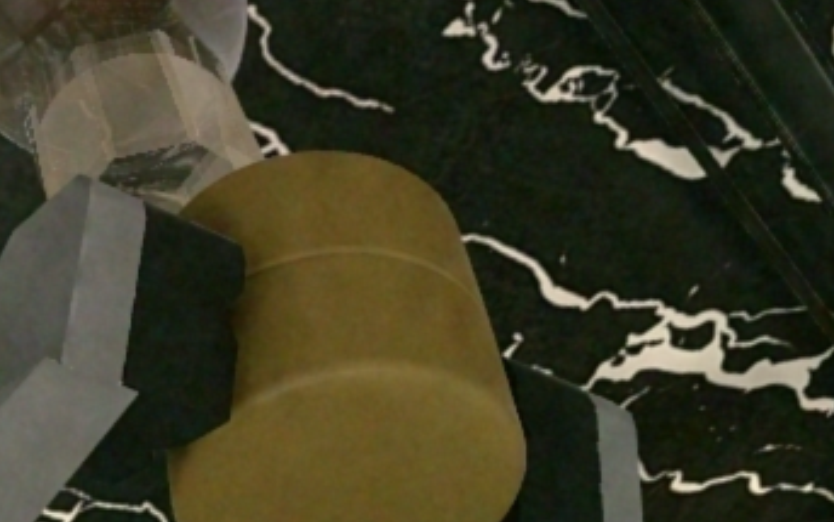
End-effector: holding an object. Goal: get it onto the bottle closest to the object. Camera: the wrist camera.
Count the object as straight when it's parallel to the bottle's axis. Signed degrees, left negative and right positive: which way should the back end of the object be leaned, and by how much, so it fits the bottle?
+8.3°

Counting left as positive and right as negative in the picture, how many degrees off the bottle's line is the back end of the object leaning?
8.3°

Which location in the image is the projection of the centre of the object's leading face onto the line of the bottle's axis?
(192, 310)

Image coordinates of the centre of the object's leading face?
(305, 268)

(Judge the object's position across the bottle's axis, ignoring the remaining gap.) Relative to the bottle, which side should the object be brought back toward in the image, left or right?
Left

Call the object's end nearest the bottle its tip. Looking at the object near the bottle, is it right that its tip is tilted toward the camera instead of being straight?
Yes

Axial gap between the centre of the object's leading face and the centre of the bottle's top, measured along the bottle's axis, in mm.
13.7 mm

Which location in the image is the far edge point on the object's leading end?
(342, 368)

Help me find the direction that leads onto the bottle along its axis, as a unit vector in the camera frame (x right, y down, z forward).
[-0.20, -0.46, 0.86]

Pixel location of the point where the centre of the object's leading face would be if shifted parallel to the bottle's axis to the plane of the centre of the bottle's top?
(271, 192)

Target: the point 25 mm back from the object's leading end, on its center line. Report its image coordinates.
(349, 482)

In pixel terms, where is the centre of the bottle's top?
(167, 231)

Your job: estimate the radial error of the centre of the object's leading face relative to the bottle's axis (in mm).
11.3 mm
